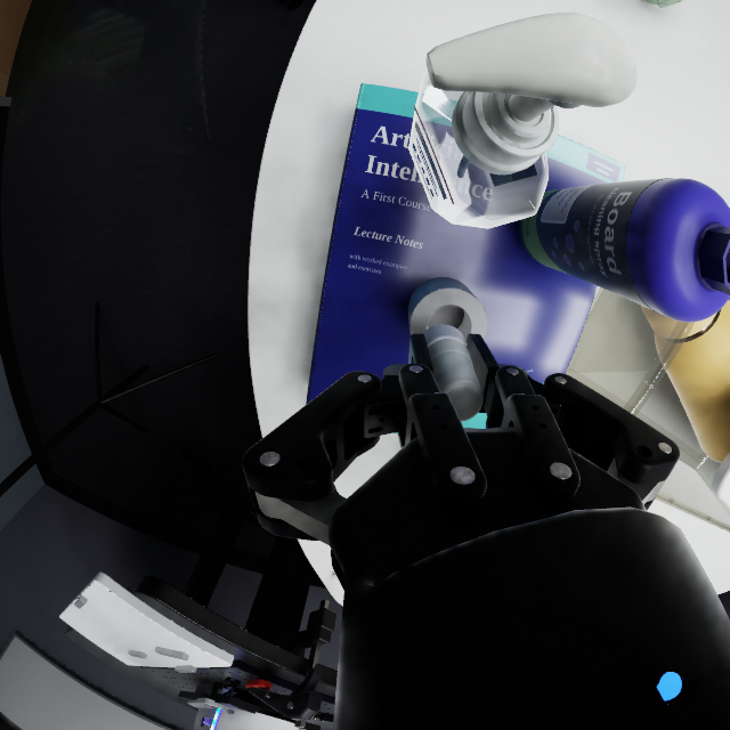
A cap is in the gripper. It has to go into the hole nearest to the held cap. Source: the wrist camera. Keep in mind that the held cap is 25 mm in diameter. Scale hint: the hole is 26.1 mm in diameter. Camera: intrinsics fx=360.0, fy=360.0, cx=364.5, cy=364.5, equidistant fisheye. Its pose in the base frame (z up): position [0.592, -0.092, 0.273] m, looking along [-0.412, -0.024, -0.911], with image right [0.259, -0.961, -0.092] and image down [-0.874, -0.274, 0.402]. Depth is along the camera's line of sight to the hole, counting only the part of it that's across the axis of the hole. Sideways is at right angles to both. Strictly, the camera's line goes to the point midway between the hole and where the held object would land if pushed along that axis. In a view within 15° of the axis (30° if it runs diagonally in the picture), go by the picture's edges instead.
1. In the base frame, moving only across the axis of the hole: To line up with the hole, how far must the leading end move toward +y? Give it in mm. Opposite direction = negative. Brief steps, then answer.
Move to the right ≈ 7.6 mm, along [0.62, -0.79, 0.00]
Move away from the viewer ≈ -0.1 mm, along [-0.79, -0.62, 0.00]
y: 7.6 × -0.79 + -0.1 × -0.62 = -5.9 mm
Answer: -5.9

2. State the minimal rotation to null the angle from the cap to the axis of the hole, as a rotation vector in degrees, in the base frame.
[-4, 3, 0]

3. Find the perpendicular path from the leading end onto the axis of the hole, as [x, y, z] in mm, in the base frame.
[4.8, -5.9, 0.0]

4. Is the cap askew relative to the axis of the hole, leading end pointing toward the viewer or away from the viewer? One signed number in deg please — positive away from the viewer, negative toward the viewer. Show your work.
If it were straight, the cap would be seen about 22° from end-on
It's seen about 27° from end-on
Its back end leans 27 - 22 = 5° away from the viewer, so its leading end points toward the viewer
Answer: -5
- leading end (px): [441, 347]
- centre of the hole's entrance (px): [449, 327]
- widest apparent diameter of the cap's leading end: 49 px
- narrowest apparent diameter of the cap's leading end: 44 px
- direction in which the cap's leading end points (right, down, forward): [0.04, -0.46, 0.88]
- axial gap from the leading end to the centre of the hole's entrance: 24.5 mm
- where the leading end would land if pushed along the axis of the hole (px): [436, 331]
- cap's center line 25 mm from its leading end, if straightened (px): [447, 367]
